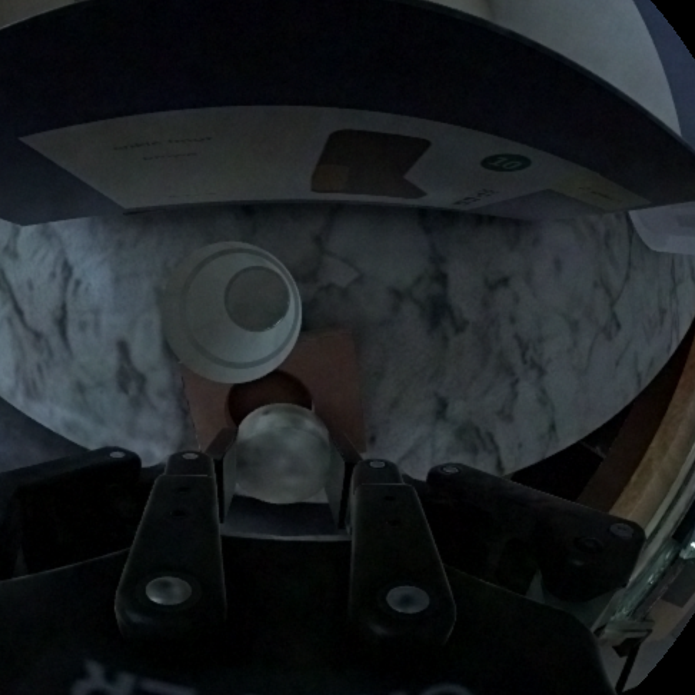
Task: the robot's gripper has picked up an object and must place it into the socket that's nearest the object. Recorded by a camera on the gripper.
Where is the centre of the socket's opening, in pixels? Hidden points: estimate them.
[268, 412]
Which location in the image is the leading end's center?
[282, 443]
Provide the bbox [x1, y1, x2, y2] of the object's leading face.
[235, 403, 329, 477]
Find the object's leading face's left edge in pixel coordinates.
[235, 439]
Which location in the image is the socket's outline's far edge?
[266, 452]
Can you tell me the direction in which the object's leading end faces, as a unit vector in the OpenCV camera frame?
[0.08, -0.32, 0.94]
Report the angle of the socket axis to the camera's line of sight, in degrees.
21
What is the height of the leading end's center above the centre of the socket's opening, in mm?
11.6
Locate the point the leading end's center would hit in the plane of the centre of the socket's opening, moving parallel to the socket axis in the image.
[282, 431]
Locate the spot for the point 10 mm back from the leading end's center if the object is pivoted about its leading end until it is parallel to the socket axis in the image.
[282, 454]
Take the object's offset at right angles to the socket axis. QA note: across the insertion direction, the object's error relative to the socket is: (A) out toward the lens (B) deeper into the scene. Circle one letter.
B
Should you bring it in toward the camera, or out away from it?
In toward the camera
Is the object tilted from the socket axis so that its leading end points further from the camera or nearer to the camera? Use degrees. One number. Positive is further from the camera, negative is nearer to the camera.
-11
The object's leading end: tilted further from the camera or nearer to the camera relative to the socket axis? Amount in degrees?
11° nearer
